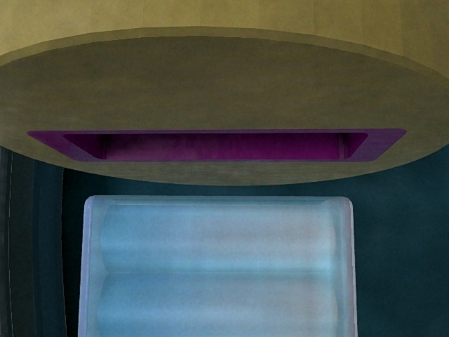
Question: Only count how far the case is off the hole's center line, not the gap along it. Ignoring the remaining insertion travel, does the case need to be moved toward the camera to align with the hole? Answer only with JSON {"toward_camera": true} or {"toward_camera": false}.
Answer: {"toward_camera": true}
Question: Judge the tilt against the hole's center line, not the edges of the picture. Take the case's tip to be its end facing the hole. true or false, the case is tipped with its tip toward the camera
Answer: true
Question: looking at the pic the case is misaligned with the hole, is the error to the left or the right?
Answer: to the right
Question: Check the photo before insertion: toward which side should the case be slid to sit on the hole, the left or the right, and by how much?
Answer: The left, 1 mm
